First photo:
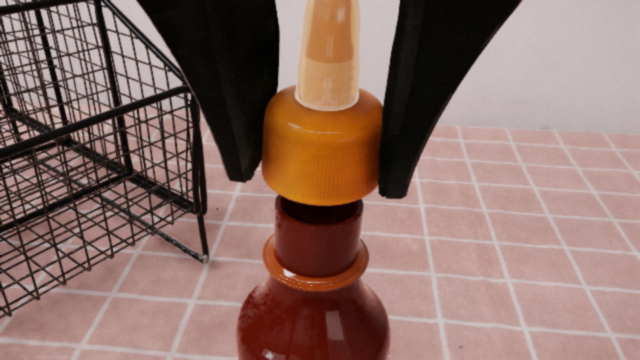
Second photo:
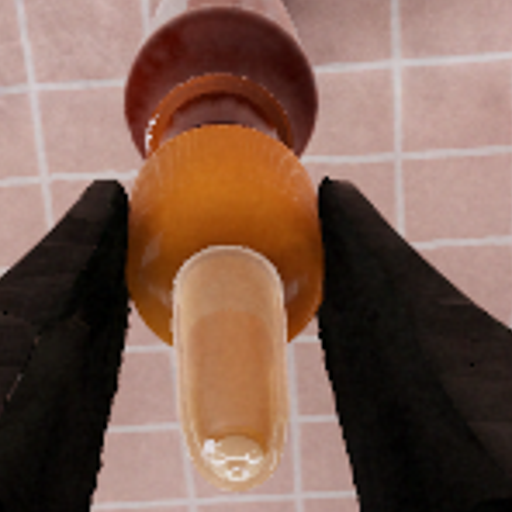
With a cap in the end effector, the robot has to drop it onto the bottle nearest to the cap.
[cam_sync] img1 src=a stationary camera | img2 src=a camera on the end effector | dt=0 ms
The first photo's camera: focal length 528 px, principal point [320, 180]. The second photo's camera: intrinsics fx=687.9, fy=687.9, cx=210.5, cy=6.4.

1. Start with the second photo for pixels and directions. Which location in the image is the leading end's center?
[223, 209]

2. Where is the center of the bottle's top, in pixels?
[221, 184]

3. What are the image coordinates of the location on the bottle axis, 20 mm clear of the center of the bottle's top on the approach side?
[221, 240]

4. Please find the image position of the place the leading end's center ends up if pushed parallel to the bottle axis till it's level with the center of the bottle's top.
[222, 183]

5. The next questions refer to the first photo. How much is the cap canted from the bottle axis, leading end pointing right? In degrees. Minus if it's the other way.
0

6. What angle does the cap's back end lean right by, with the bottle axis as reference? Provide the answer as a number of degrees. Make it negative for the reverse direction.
0

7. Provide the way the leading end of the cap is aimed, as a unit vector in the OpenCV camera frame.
[-0.03, 0.82, 0.57]

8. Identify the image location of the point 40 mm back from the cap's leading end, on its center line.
[328, 22]

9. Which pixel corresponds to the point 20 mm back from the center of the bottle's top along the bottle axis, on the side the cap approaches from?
[322, 137]

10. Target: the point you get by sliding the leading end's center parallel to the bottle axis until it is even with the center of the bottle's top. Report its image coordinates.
[320, 201]

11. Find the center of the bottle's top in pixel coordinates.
[319, 201]

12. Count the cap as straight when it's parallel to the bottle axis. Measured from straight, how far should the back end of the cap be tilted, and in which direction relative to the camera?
3°, away from the camera

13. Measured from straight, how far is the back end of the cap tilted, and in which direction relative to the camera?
3°, toward the camera

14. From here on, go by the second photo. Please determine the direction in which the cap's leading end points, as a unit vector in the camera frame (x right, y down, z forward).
[0.01, -0.25, 0.97]

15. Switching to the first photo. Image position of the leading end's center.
[321, 170]
